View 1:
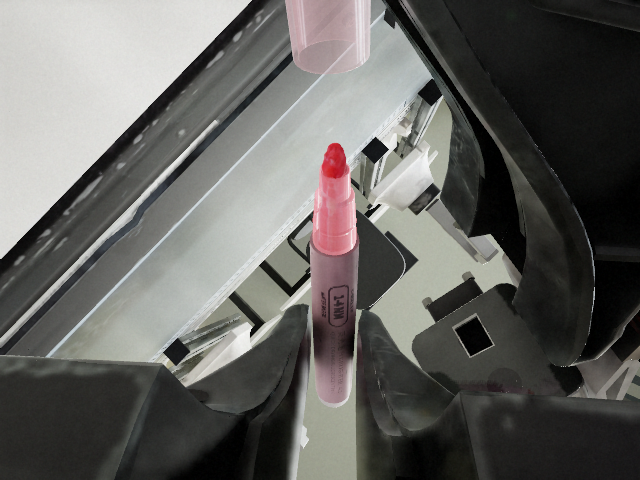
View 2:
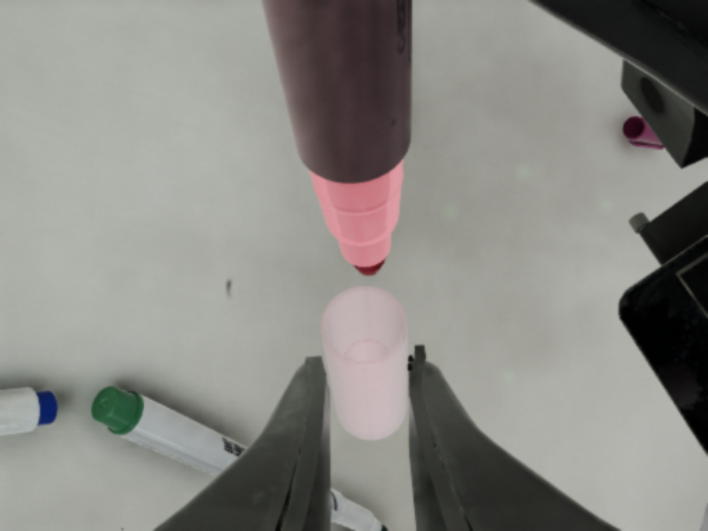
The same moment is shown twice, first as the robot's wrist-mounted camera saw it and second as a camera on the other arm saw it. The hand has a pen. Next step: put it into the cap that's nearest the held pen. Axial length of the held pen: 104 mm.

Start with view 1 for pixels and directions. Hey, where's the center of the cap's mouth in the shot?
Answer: (331, 55)

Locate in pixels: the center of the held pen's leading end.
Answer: (335, 144)

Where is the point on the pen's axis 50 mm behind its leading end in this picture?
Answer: (334, 301)

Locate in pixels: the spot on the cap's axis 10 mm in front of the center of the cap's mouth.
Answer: (334, 108)

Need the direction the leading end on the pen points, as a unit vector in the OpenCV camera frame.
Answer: [-0.02, -0.68, -0.74]

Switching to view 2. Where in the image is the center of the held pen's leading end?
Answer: (370, 270)

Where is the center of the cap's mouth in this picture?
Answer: (364, 325)

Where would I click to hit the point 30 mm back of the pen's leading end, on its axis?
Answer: (353, 112)

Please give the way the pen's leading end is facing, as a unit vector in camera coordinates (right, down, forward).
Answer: [0.07, 0.49, 0.87]

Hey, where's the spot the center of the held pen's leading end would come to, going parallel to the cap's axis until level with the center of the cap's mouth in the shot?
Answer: (373, 320)

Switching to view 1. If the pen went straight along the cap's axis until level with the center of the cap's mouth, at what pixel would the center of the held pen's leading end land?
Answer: (330, 60)

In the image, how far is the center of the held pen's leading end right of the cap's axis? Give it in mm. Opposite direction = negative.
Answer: -0.2

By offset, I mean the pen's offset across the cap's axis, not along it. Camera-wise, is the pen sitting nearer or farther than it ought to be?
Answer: nearer

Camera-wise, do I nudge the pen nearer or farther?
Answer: farther

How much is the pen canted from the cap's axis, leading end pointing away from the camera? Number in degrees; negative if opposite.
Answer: -0.5

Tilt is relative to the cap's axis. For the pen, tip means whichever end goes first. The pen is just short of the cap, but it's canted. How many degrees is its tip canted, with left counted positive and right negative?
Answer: -3.3°

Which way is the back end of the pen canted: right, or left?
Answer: It's canted left.
